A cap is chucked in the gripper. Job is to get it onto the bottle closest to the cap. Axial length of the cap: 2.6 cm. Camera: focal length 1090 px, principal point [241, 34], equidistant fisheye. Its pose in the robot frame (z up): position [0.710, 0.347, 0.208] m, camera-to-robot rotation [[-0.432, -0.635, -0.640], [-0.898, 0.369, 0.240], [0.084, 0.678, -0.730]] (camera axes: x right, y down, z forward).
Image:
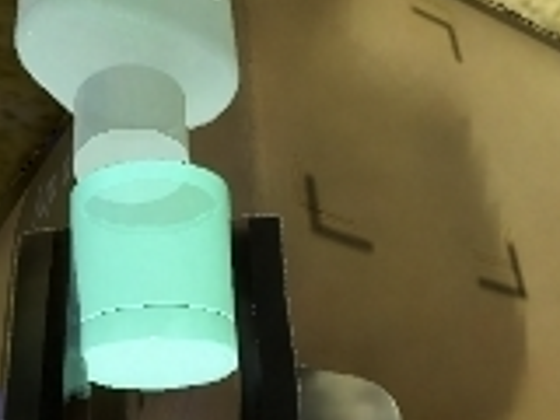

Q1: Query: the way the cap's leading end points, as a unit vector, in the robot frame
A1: [0.19, -0.10, -0.98]
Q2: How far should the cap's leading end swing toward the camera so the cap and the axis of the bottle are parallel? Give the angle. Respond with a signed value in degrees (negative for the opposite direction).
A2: -13
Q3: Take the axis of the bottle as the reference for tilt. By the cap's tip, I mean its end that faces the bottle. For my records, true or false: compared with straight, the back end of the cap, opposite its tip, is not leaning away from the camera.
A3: False
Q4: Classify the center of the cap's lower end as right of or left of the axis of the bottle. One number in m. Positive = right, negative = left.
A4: 0.0025
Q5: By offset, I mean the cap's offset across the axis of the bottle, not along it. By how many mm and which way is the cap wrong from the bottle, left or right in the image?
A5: 2.5 mm right
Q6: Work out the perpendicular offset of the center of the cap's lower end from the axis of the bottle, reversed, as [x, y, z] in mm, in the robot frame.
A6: [-1.9, 3.9, 0.0]
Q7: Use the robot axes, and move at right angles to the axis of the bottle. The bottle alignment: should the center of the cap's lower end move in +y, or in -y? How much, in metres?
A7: +y, 0.0039 m
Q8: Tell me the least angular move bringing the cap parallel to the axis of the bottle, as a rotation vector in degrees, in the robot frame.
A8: [6, 11, 0]
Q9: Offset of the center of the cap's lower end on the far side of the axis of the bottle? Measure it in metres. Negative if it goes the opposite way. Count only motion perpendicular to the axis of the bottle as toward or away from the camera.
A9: -0.0035
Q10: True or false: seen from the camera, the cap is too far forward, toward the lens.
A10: True
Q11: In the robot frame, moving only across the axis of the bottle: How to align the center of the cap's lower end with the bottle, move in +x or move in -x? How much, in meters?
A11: -x, 0.0019 m
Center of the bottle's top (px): [131, 167]
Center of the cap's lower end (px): [149, 195]
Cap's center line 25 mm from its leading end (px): [157, 363]
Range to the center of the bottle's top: 16.4 cm
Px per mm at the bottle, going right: 6.7
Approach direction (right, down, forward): [-0.08, -0.68, 0.73]
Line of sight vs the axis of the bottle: 50°
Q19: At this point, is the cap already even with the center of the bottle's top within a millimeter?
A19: No
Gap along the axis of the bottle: 0.0084 m
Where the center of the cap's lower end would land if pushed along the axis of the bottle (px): [148, 151]
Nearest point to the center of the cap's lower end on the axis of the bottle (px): [132, 211]
